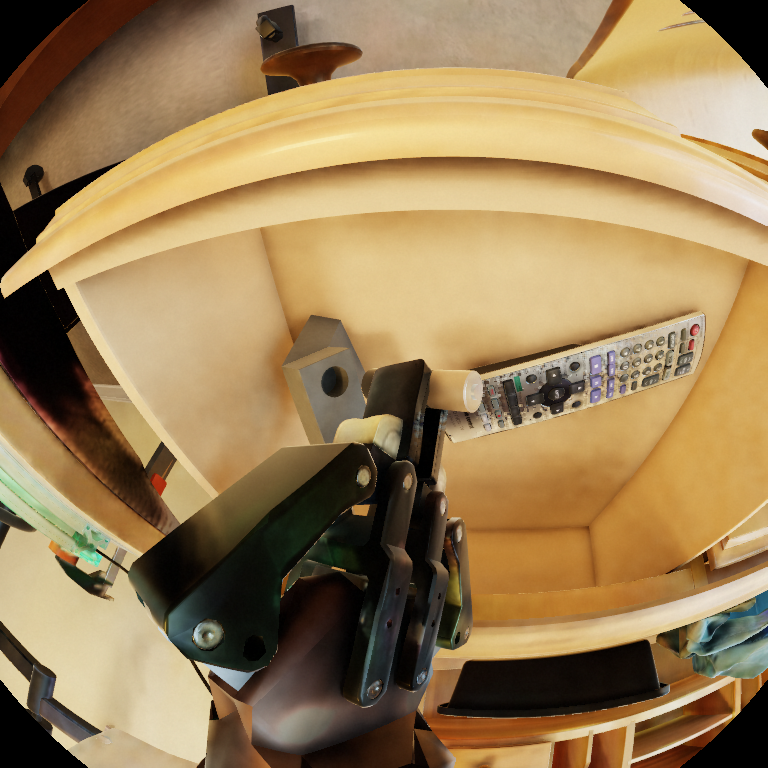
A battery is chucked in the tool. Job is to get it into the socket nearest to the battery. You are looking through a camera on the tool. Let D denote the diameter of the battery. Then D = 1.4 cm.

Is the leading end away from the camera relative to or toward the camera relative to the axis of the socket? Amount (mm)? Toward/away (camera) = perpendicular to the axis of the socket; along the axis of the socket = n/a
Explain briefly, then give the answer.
Leading end at [373, 384], socket at [335, 381]
Gap along the axis ≈ 25.9 mm
Pushed straight in, it lands at [341, 378]
Its miss has a component of 5.8 px away from the camera
Scale that way ≈ 1.77 px/mm
Offset = 5.8 / 1.77 = 3.3 mm
=> Away, 3.3 mm

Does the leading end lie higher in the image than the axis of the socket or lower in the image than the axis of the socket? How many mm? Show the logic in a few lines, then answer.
Leading end at [373, 384], socket at [335, 381]
Gap along the axis ≈ 25.9 mm
Pushed straight in, it lands at [341, 378]
Its miss has a component of 4.1 px up in the image
Scale that way ≈ 2.06 px/mm
Offset = 4.1 / 2.06 = 2.0 mm
=> Higher, 2.0 mm

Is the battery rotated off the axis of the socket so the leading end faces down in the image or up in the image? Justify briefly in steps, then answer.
Leading end at [373, 384]
30 mm back along its center line: [430, 388]
If it were straight, that would be at [422, 394]
The difference has a component of 7.2 px up in the image
At about 2.77 px/mm, that's 7.2 / 2.77 = 2.6 mm
Its rear end leans asin(2.6 / 30) = 5° that way, so its leading end points down in the image
=> Down

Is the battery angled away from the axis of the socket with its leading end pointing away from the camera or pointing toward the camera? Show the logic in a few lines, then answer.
Leading end at [373, 384]
30 mm back along its center line: [430, 388]
If it were straight, that would be at [422, 394]
The difference has a component of 7.8 px away from the camera
At about 1.92 px/mm, that's 7.8 / 1.92 = 4.1 mm
Its rear end leans asin(4.1 / 30) = 8° that way, so its leading end points toward the camera
=> Toward
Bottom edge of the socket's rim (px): [332, 397]
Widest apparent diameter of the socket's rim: 32 px
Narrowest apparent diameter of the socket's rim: 27 px
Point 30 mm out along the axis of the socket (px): [371, 389]
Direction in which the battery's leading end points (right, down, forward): [-0.73, -0.05, 0.68]
